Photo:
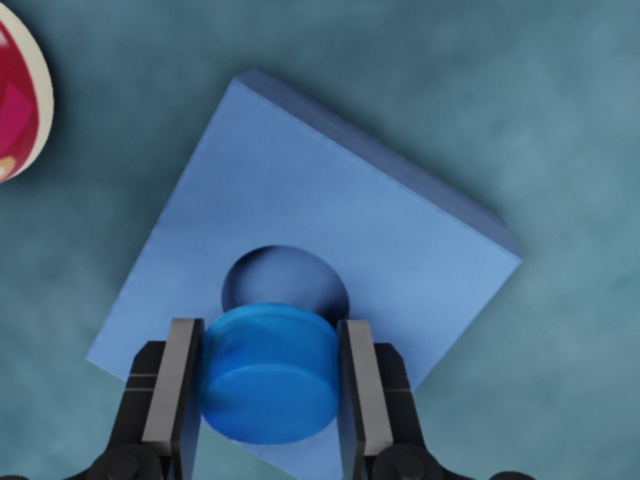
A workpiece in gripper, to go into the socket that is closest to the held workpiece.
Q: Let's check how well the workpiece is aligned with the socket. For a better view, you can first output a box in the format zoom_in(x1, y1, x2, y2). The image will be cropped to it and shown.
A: zoom_in(150, 180, 450, 480)
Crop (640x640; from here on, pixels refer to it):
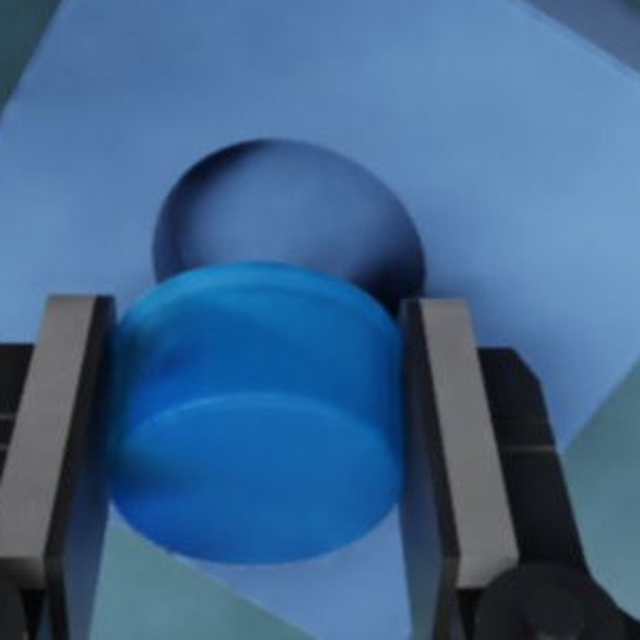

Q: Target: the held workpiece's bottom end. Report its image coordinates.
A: (258, 356)

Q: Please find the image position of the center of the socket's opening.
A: (287, 267)

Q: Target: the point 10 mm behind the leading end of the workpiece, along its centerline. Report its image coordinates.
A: (256, 429)

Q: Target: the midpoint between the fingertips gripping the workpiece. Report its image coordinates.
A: (257, 398)

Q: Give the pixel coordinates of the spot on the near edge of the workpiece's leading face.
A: (306, 257)

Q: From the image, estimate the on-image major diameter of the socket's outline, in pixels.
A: 279

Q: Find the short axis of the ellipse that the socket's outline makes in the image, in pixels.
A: 241

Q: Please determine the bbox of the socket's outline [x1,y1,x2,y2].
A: [152, 138, 425, 387]

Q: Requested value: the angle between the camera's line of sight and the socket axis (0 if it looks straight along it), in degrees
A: 29

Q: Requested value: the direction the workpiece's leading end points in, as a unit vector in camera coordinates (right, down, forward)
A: [-0.04, -0.64, 0.77]

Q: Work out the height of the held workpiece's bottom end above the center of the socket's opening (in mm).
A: 16

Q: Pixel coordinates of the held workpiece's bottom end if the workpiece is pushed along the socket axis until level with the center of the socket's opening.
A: (284, 287)

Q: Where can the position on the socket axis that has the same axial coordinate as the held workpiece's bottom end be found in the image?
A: (262, 335)

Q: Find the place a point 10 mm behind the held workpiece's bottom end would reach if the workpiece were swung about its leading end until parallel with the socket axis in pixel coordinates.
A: (240, 406)

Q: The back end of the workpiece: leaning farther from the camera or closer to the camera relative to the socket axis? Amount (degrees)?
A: 15° farther

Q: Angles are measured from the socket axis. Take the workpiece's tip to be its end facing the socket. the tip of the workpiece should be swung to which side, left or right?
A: right

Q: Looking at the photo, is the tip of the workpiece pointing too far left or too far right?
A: It's pointing too far left.

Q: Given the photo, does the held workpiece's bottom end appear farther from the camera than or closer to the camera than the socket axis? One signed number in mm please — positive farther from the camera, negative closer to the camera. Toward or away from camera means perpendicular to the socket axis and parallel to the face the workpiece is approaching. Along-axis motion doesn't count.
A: 3

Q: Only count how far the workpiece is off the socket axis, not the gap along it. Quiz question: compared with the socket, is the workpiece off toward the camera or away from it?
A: Away from it
